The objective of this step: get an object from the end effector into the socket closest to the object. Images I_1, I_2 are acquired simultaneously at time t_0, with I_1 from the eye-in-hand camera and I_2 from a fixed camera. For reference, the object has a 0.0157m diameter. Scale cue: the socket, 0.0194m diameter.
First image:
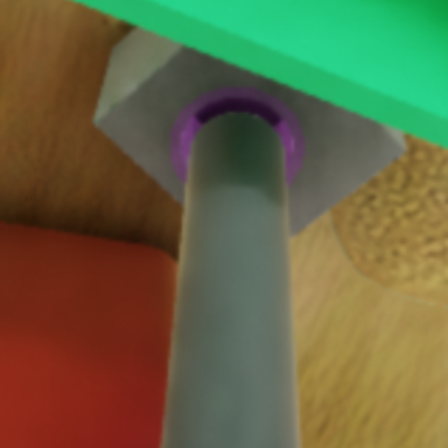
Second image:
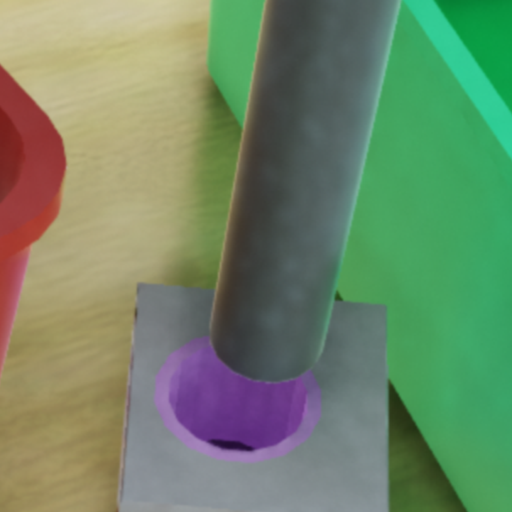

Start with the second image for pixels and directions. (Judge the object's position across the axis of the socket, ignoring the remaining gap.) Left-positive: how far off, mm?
-2.5 mm
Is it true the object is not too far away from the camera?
No
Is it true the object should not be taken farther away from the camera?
Yes
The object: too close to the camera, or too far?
Too far
